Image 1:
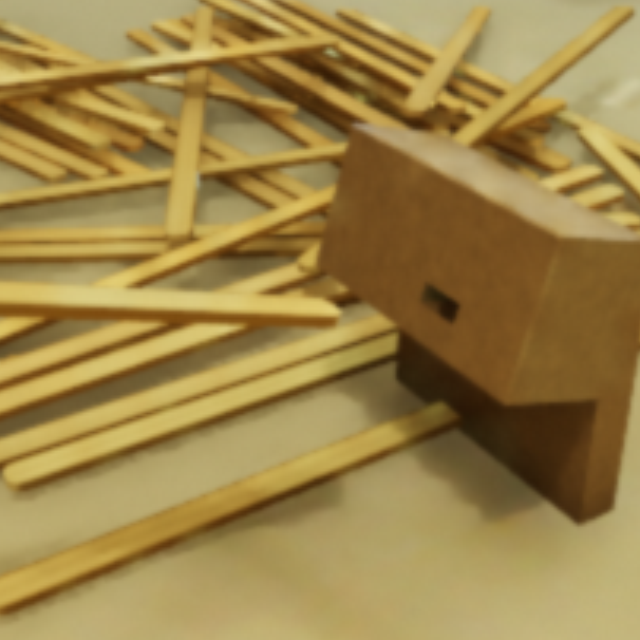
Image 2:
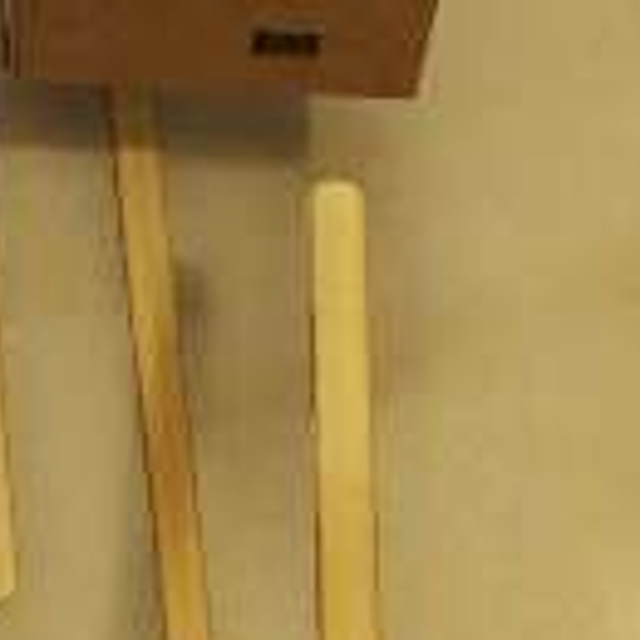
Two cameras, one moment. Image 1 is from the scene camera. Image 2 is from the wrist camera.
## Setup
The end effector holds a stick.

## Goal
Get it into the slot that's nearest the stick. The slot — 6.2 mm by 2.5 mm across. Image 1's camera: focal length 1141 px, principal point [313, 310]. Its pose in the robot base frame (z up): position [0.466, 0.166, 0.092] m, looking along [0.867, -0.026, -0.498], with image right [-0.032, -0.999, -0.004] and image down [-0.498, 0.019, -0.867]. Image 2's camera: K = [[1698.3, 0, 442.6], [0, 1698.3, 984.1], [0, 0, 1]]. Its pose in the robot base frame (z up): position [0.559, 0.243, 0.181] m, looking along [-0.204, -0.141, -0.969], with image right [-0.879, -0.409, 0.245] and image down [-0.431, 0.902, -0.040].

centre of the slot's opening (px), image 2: [285, 44]
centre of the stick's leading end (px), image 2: [335, 186]
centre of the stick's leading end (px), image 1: [335, 313]
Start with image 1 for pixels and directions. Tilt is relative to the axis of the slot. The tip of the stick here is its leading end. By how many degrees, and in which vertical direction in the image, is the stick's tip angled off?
2° down
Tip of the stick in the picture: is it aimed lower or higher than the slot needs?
lower
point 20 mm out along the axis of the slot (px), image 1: [294, 301]
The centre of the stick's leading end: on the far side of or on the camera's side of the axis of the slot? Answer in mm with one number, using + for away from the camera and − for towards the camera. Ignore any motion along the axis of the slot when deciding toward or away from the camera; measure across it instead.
-2
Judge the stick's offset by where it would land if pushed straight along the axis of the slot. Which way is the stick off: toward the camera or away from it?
Toward the camera, 2 mm.
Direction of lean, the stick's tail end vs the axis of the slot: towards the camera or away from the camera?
away
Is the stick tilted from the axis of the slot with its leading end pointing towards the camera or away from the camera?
towards
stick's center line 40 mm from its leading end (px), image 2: [347, 573]
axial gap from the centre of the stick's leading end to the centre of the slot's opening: 16 mm
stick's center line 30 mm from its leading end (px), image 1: [50, 300]
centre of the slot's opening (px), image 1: [439, 303]
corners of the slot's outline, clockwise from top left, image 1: [426, 281], [460, 304], [453, 325], [420, 301]
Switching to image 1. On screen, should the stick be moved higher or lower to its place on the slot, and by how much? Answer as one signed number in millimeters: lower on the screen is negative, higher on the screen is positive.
+1 mm
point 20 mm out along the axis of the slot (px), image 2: [314, 217]
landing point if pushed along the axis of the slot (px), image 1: [453, 313]
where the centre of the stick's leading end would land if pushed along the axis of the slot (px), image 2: [311, 46]
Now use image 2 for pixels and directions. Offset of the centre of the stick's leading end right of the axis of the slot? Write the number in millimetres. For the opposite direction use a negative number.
2
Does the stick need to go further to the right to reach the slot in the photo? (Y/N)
N
